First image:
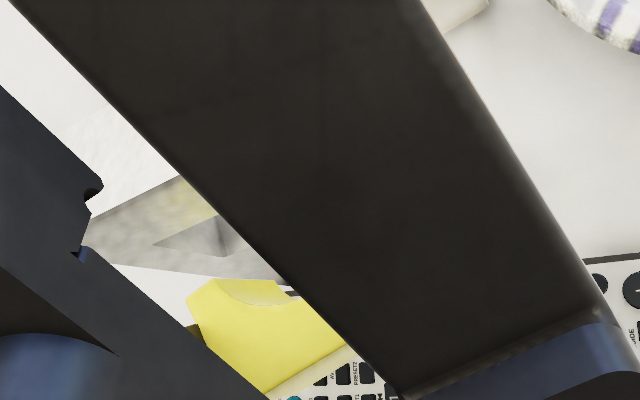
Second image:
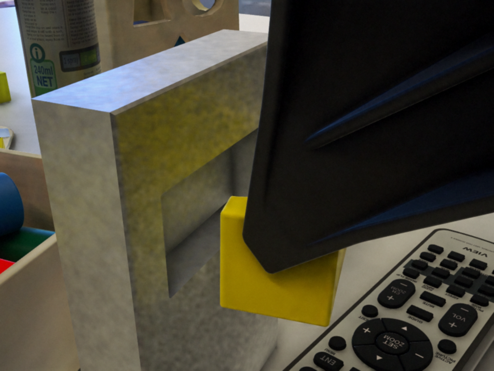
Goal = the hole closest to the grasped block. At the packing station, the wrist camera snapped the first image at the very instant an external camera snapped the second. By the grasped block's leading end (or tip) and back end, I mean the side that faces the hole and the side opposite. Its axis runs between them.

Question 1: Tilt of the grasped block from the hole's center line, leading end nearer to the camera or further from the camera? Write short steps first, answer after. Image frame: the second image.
If it were straight, the grasped block would be seen about 67° from end-on
It's seen about 77° from end-on
Its back end leans 77 - 67 = 10° further from the camera, so its leading end points nearer to the camera
=> Nearer

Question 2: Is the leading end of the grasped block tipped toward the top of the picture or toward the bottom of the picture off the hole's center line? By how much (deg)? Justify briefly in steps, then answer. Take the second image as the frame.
Leading end at (249, 207)
10 mm back along its center line: (282, 212)
If it were straight, that would be at (280, 214)
The difference has a component of 1.9 px toward the top of the picture
At about 3.4 px/mm, that's 1.9 / 3.4 = 0.6 mm
Its back end leans asin(0.6 / 10) = 3° that way, so its leading end points toward the bottom of the picture
=> 3° down

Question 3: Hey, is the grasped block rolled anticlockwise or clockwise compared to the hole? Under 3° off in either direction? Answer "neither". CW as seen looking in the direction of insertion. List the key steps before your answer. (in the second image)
Across its leading end, its midline runs from (248, 248) to (251, 162)
Matched to the hole, that would run from (247, 248) to (251, 162)
So it's rolled about 1° anticlockwise
=> neither
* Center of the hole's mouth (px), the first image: (287, 208)
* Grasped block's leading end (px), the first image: (305, 237)
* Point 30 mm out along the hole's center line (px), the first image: (320, 325)
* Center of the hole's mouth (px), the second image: (222, 200)
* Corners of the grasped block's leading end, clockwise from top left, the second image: (275, 126), (270, 203), (218, 307), (218, 212)
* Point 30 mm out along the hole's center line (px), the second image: (316, 221)
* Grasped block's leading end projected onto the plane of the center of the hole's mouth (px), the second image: (225, 201)
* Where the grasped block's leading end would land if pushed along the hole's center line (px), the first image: (296, 206)

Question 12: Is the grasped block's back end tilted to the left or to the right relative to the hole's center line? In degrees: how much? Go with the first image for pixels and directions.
11° right

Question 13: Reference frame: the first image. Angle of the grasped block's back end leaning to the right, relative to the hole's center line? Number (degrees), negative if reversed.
+11

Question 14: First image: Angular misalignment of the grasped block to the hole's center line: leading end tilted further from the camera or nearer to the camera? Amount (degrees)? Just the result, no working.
2° further

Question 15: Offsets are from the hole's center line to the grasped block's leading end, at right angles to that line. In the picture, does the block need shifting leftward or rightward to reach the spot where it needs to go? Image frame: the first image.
It needs shifting leftward.

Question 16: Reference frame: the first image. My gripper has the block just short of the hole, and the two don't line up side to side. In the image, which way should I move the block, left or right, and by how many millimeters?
Left, 2.3 mm
